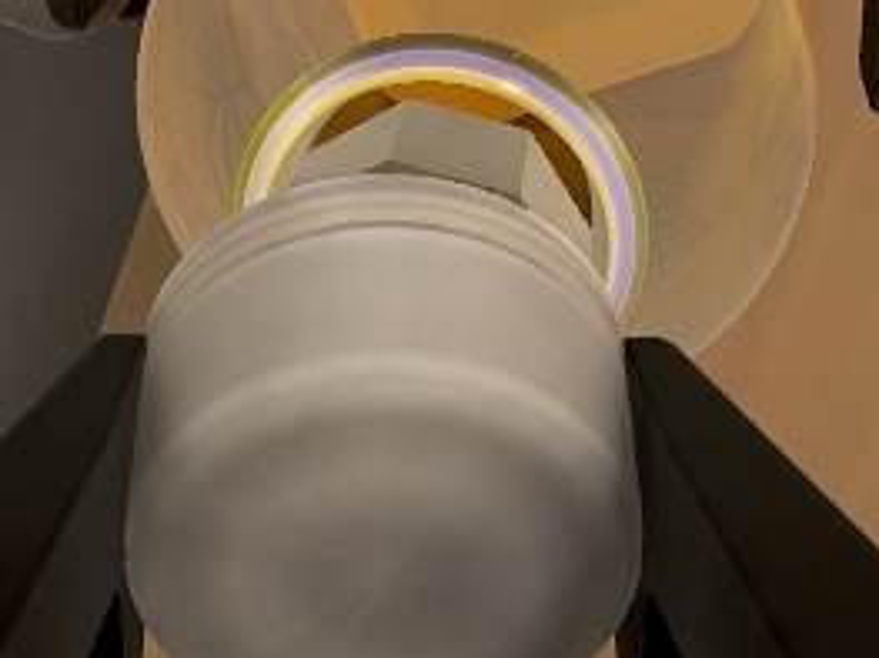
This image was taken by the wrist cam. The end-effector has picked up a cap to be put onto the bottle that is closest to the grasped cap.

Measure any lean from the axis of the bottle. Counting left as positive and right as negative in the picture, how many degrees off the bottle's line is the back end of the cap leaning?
-11°
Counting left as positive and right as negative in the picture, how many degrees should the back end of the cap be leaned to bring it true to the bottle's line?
11°
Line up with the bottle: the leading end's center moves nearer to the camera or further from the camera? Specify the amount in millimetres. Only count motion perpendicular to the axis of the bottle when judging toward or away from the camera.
further, 3 mm
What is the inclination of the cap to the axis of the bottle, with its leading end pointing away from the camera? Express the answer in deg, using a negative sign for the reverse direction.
-12
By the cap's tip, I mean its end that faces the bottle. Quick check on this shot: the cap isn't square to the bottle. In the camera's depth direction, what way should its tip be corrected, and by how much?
Away from the camera, 12°
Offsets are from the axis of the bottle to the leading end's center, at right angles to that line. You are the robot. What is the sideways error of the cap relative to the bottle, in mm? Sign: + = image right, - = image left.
-1 mm
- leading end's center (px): x=384, y=371
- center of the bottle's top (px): x=414, y=323
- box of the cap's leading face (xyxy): [141, 174, 625, 547]
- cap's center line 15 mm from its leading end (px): x=384, y=561
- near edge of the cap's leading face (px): x=445, y=178
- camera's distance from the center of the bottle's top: 13.2 cm
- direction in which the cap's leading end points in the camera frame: [-0.02, -0.45, 0.89]
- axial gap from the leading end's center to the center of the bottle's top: 13 mm
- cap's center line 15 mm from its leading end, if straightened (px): x=347, y=505
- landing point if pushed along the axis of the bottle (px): x=409, y=280
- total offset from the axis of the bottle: 3 mm
